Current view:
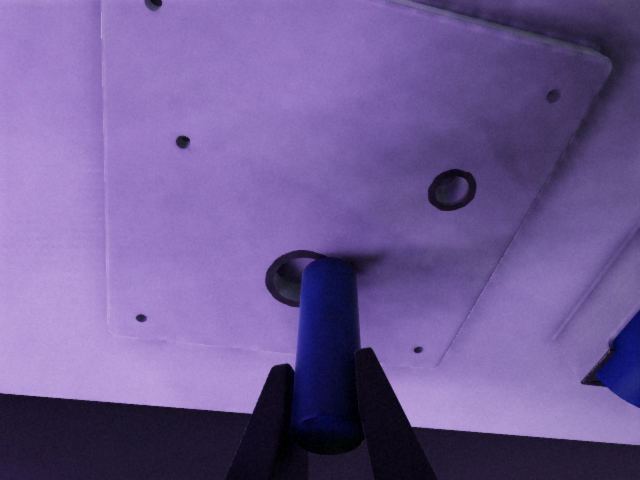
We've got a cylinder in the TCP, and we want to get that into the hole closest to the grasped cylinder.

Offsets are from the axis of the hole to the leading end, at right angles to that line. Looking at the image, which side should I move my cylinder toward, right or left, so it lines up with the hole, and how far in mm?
Left, 8 mm

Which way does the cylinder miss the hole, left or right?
right

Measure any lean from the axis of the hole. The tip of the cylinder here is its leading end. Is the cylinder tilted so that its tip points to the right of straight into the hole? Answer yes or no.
yes

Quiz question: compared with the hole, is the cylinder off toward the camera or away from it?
Toward it
